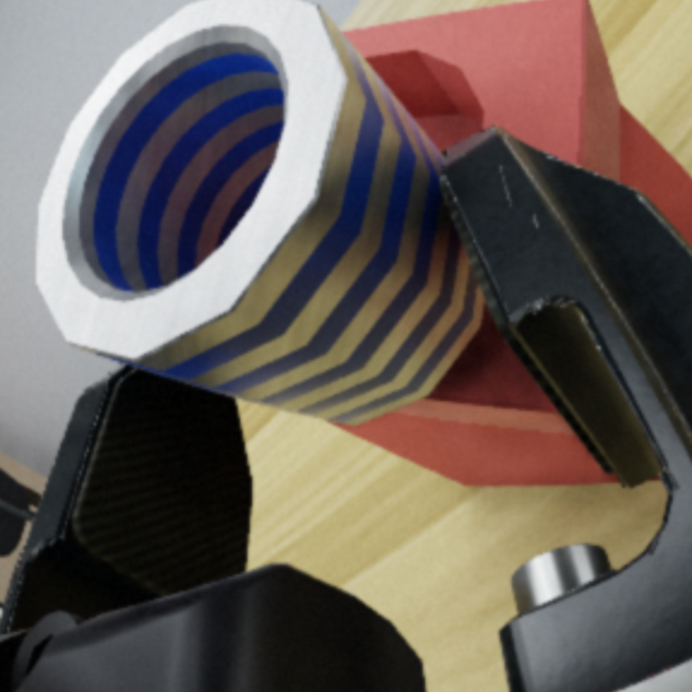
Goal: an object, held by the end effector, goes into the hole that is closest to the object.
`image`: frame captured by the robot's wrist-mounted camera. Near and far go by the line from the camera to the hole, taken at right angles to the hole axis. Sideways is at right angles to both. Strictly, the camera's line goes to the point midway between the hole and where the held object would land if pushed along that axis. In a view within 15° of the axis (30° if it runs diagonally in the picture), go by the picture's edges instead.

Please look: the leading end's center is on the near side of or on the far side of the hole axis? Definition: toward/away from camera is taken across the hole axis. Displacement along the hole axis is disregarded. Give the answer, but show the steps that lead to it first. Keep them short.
Leading end at (352, 279), hole at (368, 149)
Gap along the axis ≈ 11.1 mm
Pushed straight in, it lands at (383, 299)
Its miss has a component of 109.7 px to the near side
Scale that way ≈ 4.24 px/mm
Offset = 109.7 / 4.24 = 25.9 mm
=> Near side
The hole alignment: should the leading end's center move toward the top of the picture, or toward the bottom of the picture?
Up
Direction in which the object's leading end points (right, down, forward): [0.49, 0.43, 0.76]
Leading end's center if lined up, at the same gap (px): (340, 121)
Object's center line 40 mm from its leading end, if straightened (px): (183, 165)
